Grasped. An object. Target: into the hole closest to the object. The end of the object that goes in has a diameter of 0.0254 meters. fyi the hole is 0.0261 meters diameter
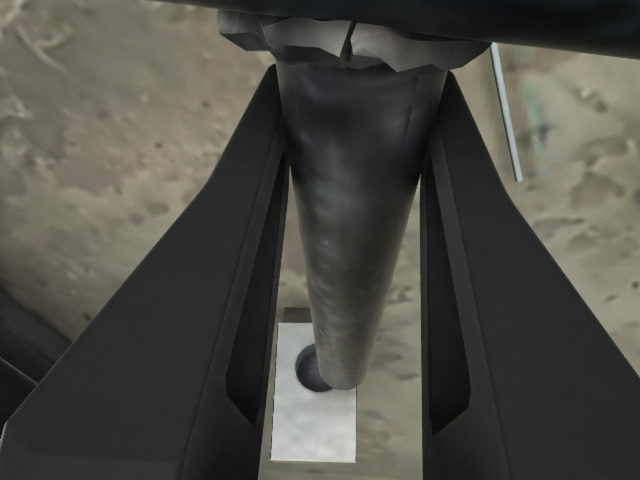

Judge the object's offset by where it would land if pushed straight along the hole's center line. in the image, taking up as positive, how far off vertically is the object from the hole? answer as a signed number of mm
-1.8 mm
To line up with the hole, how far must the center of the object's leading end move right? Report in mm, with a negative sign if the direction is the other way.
-12.3
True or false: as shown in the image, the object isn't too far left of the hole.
True
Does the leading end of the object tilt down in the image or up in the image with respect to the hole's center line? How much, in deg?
up, 1 degree
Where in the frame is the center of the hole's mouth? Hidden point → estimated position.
(319, 367)
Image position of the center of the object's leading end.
(343, 365)
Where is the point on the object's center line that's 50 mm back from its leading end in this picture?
(345, 344)
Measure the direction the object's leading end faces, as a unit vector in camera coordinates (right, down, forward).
[0.02, 0.36, 0.93]
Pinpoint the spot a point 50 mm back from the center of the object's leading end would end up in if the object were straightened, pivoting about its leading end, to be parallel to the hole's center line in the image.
(344, 342)
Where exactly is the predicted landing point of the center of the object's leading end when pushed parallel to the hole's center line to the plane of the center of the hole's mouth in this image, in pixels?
(343, 370)
